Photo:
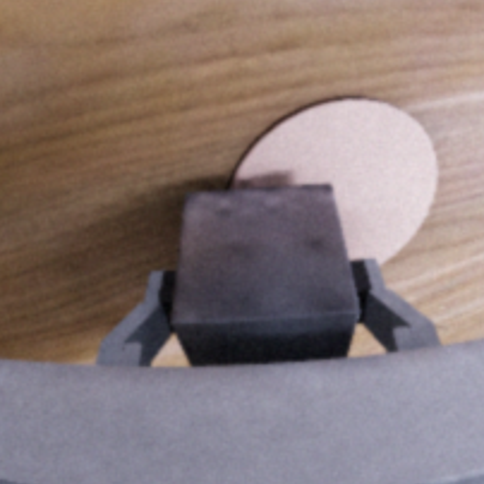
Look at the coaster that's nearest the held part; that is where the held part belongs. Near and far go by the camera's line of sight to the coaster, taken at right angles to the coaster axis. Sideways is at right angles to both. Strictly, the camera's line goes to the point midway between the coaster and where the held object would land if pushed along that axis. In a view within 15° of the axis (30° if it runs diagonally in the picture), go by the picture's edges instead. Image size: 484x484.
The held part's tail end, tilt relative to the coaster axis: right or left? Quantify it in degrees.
Left, 12.0°
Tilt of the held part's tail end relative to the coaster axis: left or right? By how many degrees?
Left, 12.0°
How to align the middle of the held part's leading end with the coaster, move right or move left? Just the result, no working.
Right
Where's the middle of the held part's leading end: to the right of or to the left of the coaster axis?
Left
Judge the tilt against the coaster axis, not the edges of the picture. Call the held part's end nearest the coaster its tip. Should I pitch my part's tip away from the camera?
Yes.
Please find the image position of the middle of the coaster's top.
x=338, y=207
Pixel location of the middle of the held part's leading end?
x=261, y=237
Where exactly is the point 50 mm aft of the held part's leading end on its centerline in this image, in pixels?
x=268, y=351
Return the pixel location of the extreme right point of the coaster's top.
x=438, y=160
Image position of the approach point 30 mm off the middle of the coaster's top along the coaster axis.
x=365, y=254
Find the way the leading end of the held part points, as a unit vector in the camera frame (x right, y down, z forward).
[-0.04, -0.70, 0.71]
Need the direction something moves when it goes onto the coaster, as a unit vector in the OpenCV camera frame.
[-0.20, -0.57, 0.80]
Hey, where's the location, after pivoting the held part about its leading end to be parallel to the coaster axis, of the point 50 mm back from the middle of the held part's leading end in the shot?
x=294, y=336
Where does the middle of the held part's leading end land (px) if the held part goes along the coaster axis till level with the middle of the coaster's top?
x=257, y=224
